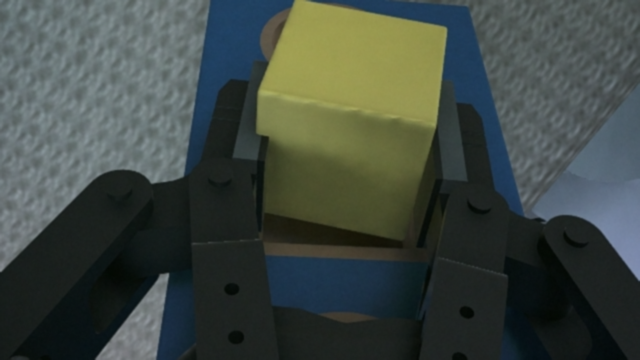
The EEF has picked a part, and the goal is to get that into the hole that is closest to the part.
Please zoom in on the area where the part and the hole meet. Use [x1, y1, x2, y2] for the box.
[180, 0, 470, 290]
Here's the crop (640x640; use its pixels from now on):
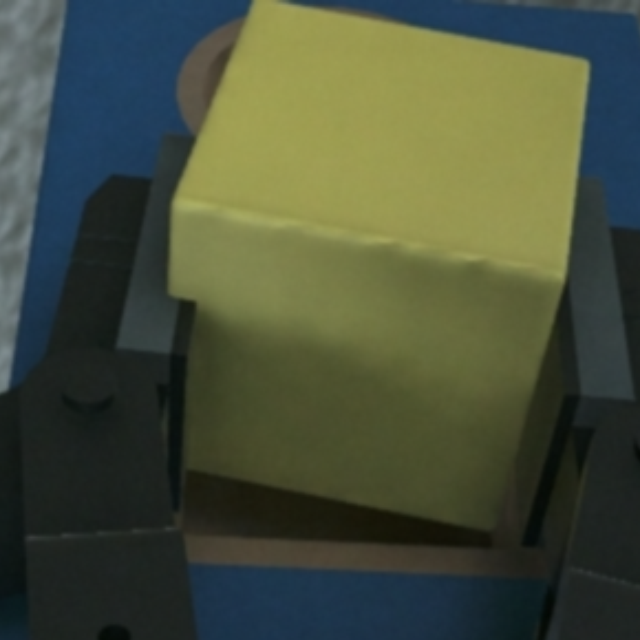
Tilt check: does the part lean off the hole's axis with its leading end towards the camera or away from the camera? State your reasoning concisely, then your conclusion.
If it were straight, the part would be seen about 43° from end-on
It's seen about 45° from end-on
Its rear end leans 45 - 43 = 2° away from the camera, so its leading end points towards the camera
Final answer: towards
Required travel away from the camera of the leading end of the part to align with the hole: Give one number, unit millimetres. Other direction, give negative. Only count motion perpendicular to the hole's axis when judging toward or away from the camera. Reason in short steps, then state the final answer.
Leading end at (354, 383), hole at (350, 412)
Gap along the axis ≈ 2.6 mm
Pushed straight in, it lands at (351, 398)
Its miss has a component of 13.6 px away from the camera
Scale that way ≈ 6.45 px/mm
Offset = 13.6 / 6.45 = 2.1 mm
Final answer: -2.1
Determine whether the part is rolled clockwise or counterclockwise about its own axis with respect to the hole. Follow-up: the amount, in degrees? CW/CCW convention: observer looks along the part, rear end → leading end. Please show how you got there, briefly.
Across its leading end, its midline runs from (198, 352) to (511, 415)
Matched to the hole, that would run from (194, 375) to (510, 391)
So it's rolled about 12° clockwise
Final answer: 12° clockwise
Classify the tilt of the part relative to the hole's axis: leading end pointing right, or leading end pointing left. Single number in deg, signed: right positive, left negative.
0
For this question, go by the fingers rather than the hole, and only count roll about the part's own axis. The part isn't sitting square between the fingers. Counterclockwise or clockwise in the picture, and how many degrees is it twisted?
Clockwise, 8°
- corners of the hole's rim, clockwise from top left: (193, 290), (495, 307), (528, 550), (181, 534)
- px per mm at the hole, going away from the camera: 6.5
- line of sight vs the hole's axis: 42°
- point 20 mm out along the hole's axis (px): (372, 285)
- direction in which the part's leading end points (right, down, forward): [-0.09, 0.69, 0.72]
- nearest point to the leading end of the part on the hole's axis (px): (353, 397)
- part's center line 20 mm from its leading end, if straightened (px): (376, 253)
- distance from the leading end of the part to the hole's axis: 2.1 mm
